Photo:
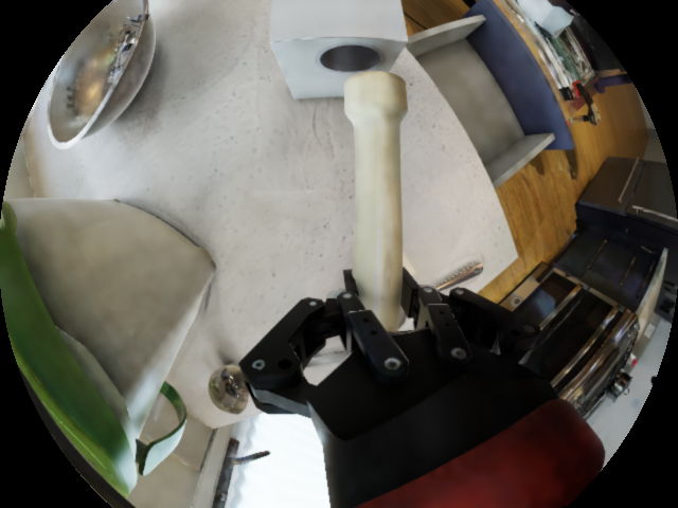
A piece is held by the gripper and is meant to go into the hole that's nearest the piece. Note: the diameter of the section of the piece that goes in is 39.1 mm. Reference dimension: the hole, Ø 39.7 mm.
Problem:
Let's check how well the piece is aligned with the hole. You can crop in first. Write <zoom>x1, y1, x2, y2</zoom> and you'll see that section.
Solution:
<zoom>140, 10, 530, 400</zoom>
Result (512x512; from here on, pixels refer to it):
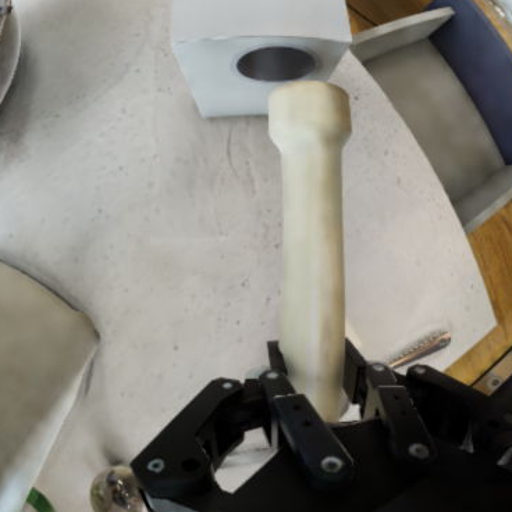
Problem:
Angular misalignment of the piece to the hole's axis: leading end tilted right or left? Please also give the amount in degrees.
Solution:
1° right
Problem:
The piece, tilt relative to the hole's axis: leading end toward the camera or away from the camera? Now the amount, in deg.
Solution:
0°
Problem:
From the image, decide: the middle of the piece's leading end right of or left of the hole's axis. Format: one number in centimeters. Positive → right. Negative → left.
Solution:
1.5
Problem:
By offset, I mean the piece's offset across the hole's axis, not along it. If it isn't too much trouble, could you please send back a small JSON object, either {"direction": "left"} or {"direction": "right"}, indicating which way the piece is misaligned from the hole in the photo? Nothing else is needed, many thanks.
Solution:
{"direction": "right"}
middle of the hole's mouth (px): [276, 65]
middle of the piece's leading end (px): [308, 95]
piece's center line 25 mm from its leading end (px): [311, 141]
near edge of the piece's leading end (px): [309, 78]
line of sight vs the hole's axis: 60°
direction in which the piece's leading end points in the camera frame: [-0.03, -0.95, -0.30]
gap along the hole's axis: 2.0 cm
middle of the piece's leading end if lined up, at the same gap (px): [278, 98]
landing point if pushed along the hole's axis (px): [306, 62]
